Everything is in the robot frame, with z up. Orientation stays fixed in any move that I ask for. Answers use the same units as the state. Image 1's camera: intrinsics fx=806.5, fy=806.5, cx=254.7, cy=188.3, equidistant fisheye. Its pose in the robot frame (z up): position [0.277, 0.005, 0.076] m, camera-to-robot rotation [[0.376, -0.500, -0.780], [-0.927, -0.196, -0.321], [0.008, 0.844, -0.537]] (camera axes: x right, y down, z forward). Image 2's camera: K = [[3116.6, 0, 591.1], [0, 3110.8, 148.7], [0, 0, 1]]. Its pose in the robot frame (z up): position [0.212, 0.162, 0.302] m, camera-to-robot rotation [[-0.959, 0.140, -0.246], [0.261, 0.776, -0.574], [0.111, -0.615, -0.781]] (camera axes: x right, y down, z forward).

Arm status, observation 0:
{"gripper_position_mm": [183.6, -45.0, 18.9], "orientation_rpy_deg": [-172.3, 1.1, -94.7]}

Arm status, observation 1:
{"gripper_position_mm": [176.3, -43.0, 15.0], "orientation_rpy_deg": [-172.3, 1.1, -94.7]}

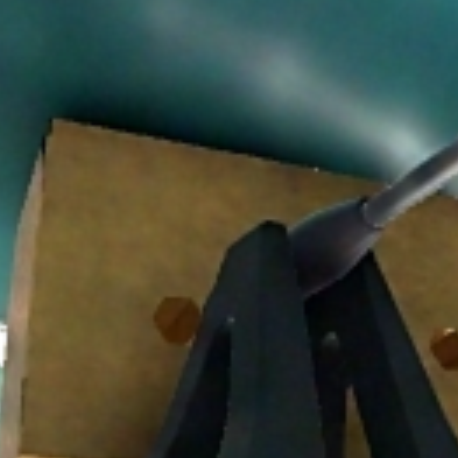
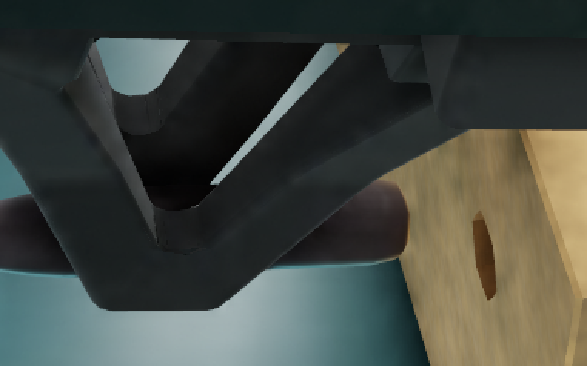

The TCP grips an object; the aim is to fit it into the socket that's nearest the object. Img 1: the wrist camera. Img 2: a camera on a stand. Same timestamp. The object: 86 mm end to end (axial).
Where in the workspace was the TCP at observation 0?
[183.6, -45.0, 18.9]

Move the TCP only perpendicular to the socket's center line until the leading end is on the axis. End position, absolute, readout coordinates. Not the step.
[176.3, -37.0, 14.3]
